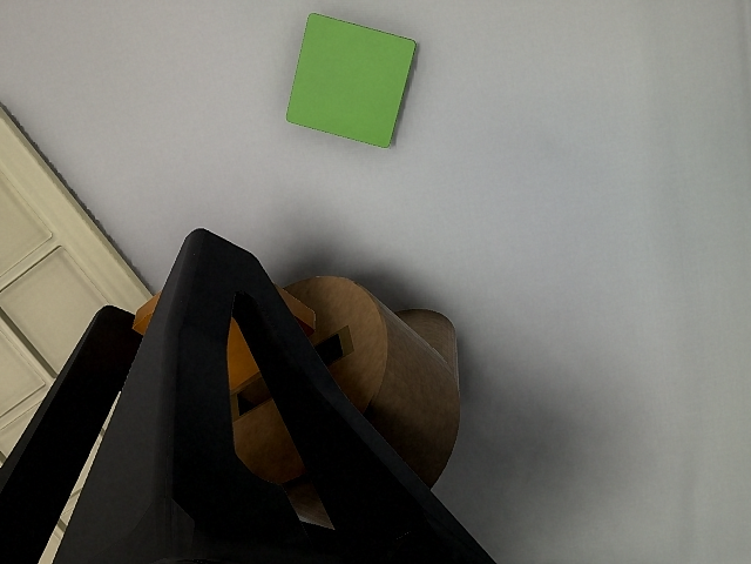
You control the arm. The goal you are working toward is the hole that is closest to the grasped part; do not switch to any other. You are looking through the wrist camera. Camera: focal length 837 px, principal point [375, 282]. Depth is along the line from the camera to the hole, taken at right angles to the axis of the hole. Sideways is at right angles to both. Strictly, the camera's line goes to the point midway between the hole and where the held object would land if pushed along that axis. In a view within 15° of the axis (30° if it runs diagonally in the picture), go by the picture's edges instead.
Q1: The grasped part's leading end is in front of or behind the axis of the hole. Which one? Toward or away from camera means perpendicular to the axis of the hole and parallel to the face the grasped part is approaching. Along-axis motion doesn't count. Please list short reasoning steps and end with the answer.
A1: Leading end at [272, 353], hole at [288, 375]
Gap along the axis ≈ 2.9 mm
Pushed straight in, it lands at [281, 359]
Its miss has a component of 14.0 px away from the viewer
Scale that way ≈ 3.25 px/mm
Offset = 14.0 / 3.25 = 4.3 mm
=> Behind
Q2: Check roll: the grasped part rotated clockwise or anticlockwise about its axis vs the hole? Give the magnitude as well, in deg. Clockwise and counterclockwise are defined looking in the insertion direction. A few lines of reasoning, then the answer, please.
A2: Across its leading end, its midline runs from [231, 383] to [317, 322]
Matched to the hole, that would run from [231, 386] to [317, 319]
So it's rolled about 4° clockwise
=> 4 degrees clockwise
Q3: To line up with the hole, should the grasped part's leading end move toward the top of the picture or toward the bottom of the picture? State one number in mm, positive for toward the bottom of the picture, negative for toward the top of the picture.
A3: 1.8
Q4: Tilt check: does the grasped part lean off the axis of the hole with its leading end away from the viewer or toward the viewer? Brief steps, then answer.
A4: If it were straight, the grasped part would be seen about 49° from end-on
It's seen about 62° from end-on
Its tail end leans 62 - 49 = 13° away from the viewer, so its leading end points toward the viewer
=> Toward
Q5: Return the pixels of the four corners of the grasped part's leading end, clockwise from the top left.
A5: [232, 374], [317, 313], [317, 331], [230, 392]
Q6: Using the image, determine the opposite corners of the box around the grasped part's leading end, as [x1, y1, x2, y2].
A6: [230, 313, 317, 392]
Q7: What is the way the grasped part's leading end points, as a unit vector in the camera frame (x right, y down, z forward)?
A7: [0.67, 0.53, 0.51]
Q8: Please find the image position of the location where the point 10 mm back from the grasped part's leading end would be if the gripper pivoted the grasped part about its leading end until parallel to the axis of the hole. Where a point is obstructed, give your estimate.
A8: [241, 331]
